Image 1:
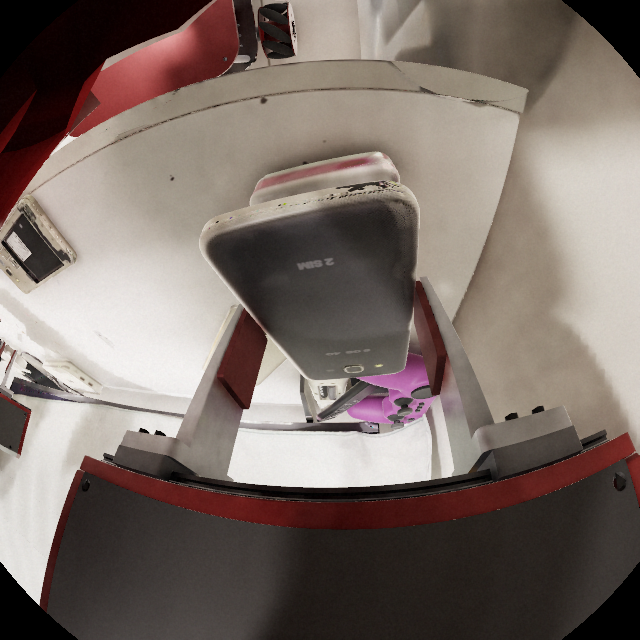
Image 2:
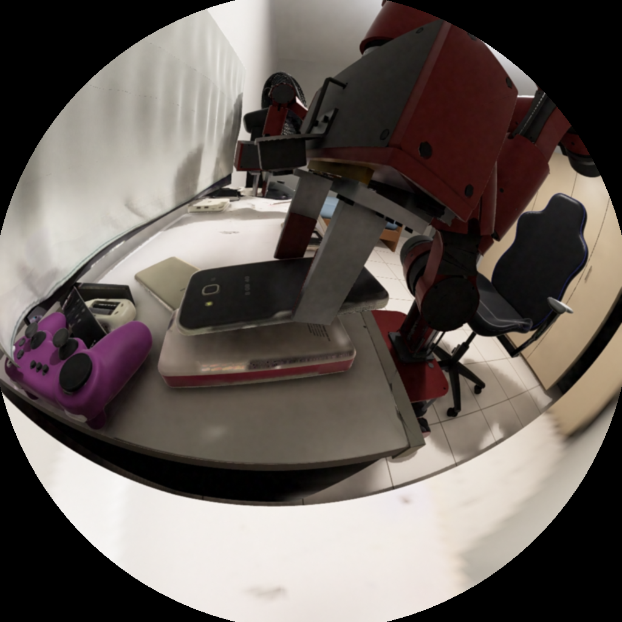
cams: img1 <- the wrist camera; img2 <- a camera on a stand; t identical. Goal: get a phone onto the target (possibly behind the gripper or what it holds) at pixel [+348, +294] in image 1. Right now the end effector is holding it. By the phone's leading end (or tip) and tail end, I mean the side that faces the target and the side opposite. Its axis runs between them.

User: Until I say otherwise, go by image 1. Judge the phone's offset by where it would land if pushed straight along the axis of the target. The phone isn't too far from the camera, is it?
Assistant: No, it isn't.
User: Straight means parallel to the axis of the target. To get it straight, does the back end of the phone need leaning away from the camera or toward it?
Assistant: Toward the camera
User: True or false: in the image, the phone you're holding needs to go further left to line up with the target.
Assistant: False
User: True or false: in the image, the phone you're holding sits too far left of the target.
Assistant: True
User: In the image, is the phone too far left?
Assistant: Yes
